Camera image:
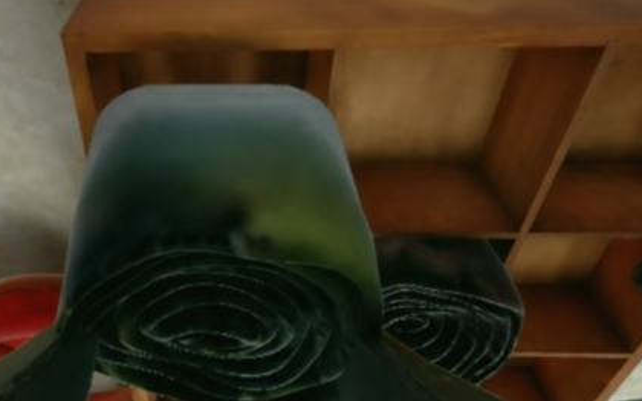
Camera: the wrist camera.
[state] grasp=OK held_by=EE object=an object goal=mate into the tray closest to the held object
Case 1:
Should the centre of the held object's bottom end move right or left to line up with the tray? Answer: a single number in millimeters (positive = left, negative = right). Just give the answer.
2
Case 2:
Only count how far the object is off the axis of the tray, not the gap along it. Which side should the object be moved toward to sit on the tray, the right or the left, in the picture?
left
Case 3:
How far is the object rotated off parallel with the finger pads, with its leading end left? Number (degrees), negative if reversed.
-1
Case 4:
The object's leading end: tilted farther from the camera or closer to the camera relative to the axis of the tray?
closer
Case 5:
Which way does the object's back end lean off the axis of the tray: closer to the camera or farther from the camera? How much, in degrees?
farther, 5°
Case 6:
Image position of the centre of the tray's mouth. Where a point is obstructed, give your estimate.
(211, 153)
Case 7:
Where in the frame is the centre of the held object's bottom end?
(215, 179)
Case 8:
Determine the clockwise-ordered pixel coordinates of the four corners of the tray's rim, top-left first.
(84, 52), (335, 48), (311, 232), (117, 232)
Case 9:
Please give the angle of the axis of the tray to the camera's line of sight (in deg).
36°
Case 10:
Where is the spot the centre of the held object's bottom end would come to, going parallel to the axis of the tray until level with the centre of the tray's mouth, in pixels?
(215, 151)
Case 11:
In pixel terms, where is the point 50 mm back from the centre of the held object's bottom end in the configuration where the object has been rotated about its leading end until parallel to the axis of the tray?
(212, 298)
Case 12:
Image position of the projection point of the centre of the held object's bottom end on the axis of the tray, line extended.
(210, 181)
